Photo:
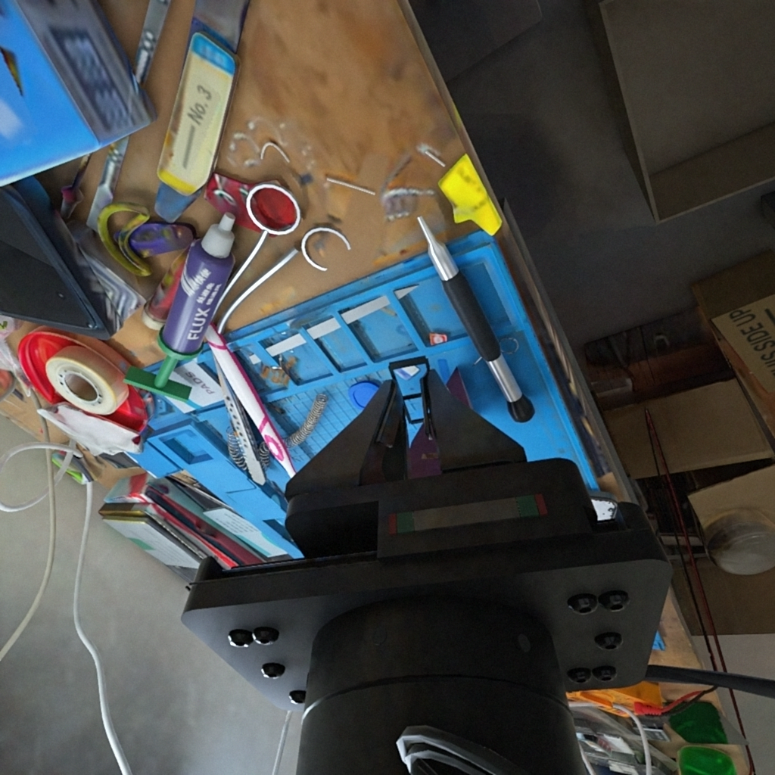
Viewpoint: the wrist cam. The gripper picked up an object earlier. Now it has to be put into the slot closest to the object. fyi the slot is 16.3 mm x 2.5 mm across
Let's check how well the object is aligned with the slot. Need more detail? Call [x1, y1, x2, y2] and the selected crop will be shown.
[320, 330, 520, 530]
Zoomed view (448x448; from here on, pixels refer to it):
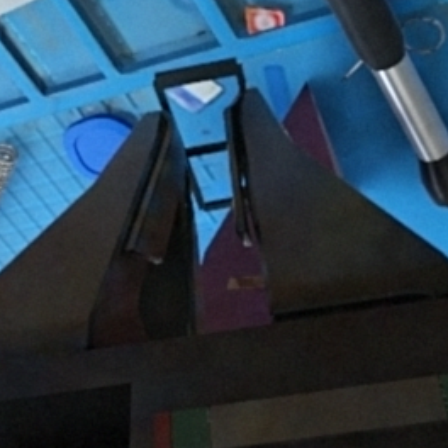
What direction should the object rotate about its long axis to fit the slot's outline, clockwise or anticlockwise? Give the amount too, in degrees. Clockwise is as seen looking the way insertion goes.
clockwise, 12.3°
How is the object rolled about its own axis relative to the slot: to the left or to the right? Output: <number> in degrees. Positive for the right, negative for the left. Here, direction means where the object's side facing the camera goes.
12.3
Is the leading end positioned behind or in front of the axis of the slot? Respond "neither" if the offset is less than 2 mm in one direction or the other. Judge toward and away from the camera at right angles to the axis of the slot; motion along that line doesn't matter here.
in front
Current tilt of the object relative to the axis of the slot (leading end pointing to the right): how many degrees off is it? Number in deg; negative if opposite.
-7.2
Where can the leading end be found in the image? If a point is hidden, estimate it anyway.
(235,204)
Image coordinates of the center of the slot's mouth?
(270,280)
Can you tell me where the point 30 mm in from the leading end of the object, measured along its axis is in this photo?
(199,79)
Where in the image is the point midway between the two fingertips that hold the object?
(214,135)
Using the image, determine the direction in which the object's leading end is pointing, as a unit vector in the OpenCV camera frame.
[0.25, 0.76, 0.59]
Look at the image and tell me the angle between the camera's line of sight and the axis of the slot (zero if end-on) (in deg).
43.9°
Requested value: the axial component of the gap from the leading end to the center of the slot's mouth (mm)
27.5 mm
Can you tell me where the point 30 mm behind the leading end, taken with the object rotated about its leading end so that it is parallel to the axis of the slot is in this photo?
(179,87)
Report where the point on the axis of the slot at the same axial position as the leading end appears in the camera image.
(227,190)
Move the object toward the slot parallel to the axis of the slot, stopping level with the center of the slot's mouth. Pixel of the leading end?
(278,294)
